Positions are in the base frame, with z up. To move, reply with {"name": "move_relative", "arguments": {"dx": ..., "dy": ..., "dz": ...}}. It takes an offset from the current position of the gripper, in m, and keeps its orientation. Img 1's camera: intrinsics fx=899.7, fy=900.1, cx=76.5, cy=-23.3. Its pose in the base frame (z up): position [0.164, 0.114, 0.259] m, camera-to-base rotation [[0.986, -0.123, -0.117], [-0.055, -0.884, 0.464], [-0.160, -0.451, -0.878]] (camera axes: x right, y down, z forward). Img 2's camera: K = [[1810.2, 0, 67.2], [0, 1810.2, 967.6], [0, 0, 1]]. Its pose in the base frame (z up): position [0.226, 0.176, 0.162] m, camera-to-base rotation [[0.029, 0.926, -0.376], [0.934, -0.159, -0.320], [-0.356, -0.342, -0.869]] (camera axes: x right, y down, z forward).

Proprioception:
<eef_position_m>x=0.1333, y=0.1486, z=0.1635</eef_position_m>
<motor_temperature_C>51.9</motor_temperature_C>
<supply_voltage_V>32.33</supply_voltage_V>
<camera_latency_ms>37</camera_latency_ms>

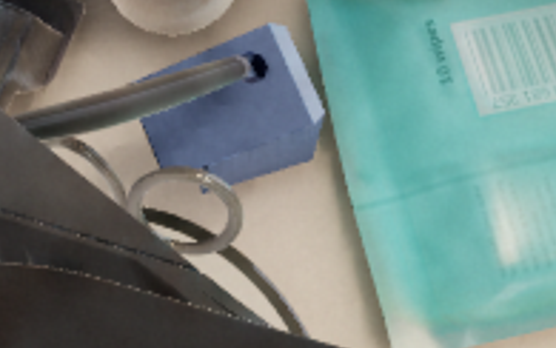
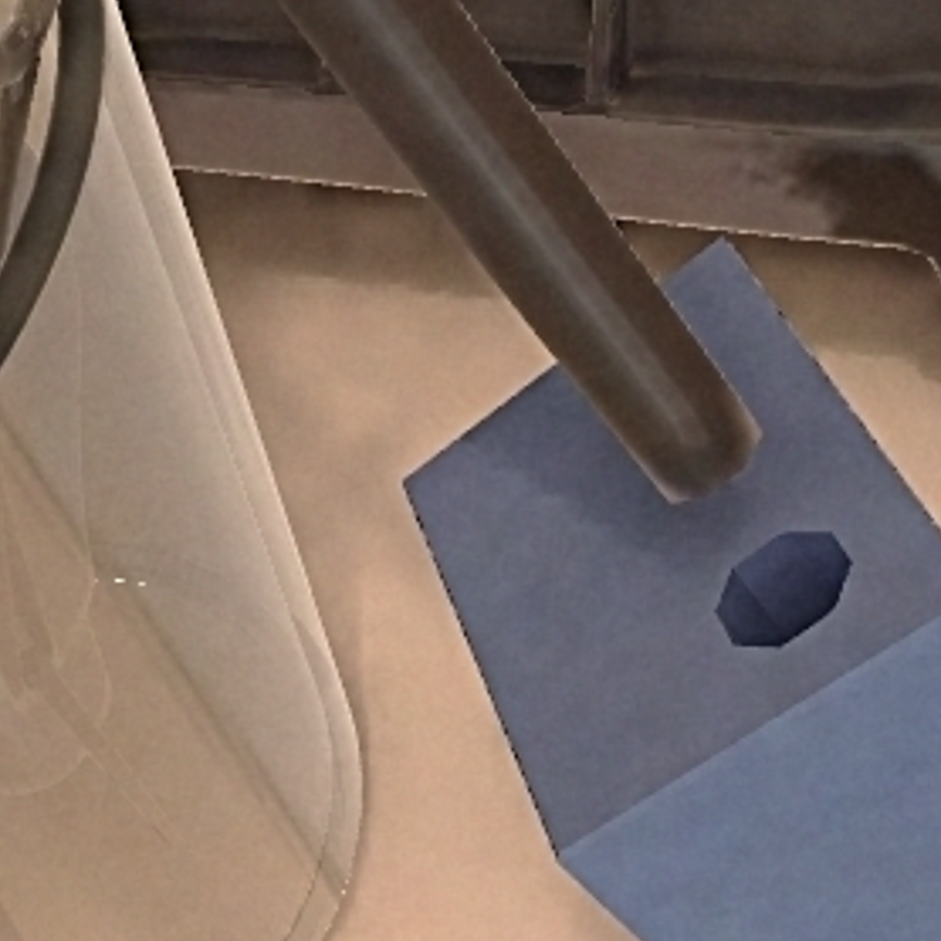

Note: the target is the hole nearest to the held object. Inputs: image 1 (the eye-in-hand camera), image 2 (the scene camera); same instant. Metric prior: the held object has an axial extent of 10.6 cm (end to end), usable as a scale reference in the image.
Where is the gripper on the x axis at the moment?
0.1333
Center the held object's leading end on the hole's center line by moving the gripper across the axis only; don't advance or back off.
{"name": "move_relative", "arguments": {"dx": 0.0016, "dy": -0.0005, "dz": 0.0002}}
